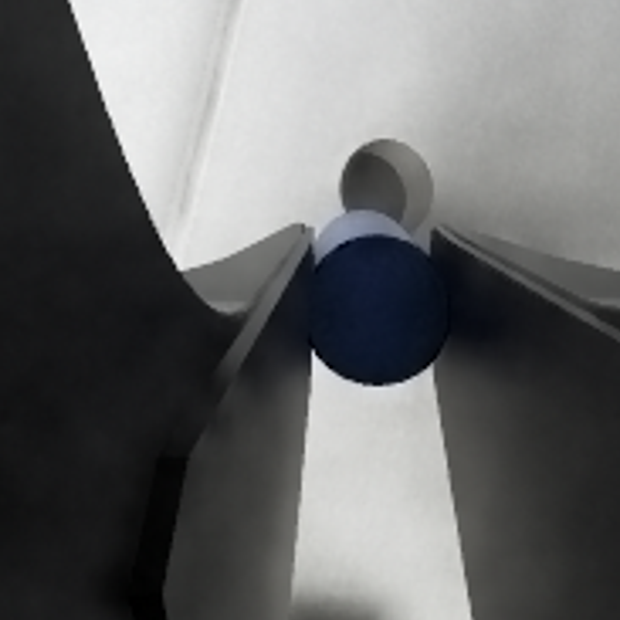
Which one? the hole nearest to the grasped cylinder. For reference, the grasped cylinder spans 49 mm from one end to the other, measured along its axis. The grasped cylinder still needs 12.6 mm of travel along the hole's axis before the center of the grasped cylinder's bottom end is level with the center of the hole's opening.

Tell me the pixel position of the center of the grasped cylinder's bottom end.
[363, 261]
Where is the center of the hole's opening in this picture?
[387, 188]
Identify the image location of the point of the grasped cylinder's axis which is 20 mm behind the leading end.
[368, 277]
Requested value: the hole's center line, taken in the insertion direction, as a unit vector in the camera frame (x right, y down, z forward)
[-0.35, 0.20, 0.91]
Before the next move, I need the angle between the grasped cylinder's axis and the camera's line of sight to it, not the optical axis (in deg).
6
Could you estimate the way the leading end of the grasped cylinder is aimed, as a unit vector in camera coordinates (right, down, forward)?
[-0.09, 0.07, 0.99]
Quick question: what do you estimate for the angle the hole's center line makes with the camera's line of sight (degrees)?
19
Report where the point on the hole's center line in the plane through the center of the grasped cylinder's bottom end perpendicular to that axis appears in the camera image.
[413, 180]
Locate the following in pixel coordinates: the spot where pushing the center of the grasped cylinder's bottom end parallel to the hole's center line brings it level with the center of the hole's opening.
[341, 265]
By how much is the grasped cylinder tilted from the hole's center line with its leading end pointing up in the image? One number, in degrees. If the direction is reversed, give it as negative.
4
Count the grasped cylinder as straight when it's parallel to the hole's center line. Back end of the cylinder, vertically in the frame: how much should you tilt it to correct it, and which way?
4°, up
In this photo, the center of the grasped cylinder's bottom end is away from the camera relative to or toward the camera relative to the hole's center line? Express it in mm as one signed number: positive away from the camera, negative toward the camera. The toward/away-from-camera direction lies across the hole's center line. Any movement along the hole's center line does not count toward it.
-10.9
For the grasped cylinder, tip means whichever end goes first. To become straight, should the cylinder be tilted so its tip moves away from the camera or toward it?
It should be tilted so its tip moves toward the camera.
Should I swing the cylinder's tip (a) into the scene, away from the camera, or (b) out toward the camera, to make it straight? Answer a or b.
b
